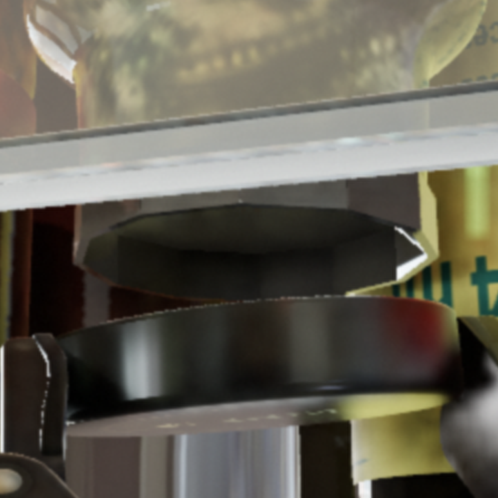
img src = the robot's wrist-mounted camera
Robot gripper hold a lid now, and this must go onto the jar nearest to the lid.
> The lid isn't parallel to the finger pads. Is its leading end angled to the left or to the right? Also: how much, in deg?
1° left

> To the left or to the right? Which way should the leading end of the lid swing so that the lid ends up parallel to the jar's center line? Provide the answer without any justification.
Right

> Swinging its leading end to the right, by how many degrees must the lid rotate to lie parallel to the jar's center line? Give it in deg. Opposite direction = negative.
6

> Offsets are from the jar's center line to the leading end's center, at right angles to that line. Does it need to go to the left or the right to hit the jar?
right

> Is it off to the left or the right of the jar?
left

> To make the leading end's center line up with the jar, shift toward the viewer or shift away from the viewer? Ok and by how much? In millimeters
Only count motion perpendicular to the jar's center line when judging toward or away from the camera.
0 mm

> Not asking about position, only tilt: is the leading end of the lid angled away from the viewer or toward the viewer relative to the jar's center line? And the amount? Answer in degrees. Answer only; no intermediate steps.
4° toward

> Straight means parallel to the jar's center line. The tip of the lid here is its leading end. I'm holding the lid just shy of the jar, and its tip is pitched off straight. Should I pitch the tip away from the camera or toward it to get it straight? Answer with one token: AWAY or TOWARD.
AWAY
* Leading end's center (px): (240, 334)
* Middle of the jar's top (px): (249, 262)
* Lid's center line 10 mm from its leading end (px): (248, 404)
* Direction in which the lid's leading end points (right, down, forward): [-0.07, -0.97, 0.23]
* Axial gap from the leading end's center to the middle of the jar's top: 11 mm
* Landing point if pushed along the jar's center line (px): (241, 262)
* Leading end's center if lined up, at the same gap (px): (249, 334)
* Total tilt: 8°
